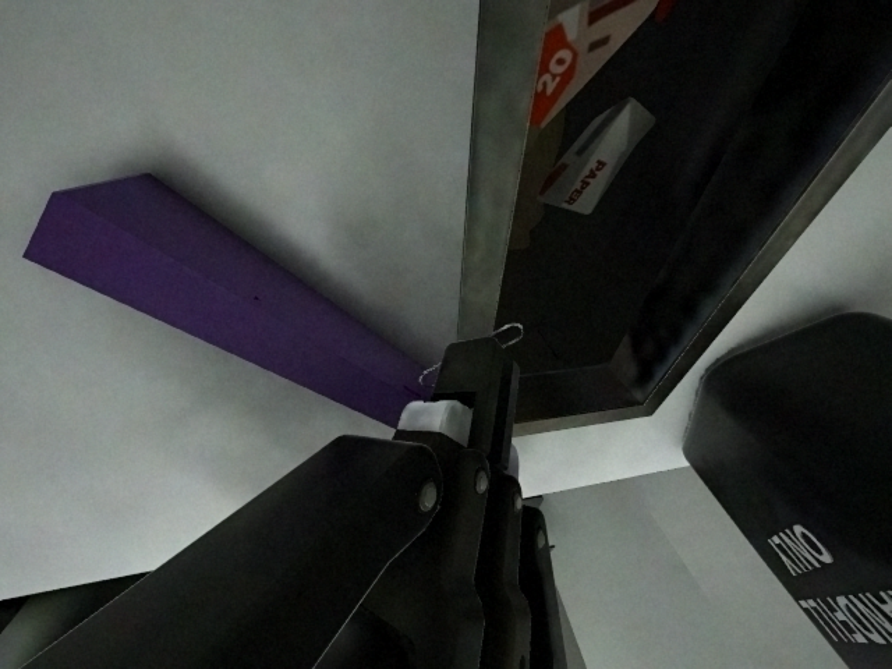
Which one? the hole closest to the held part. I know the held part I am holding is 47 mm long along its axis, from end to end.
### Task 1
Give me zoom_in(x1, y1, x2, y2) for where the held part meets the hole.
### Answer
zoom_in(350, 290, 490, 430)
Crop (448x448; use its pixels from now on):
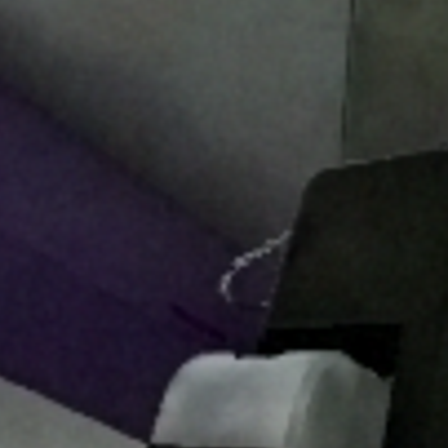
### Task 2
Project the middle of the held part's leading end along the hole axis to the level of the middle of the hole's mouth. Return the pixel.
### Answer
x=191, y=327
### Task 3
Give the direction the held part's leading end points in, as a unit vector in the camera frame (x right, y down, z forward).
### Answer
[-0.83, 0.49, 0.28]
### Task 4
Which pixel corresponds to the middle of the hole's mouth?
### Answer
x=201, y=325
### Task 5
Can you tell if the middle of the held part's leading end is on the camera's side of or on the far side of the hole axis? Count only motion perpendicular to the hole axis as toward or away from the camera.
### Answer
camera's side
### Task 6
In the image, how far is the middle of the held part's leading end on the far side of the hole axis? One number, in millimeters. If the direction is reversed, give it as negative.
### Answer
-2
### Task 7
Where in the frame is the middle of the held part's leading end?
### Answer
x=227, y=301
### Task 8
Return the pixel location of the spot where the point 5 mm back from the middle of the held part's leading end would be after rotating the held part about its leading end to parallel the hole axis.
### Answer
x=255, y=281
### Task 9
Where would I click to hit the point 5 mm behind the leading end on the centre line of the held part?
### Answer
x=258, y=284
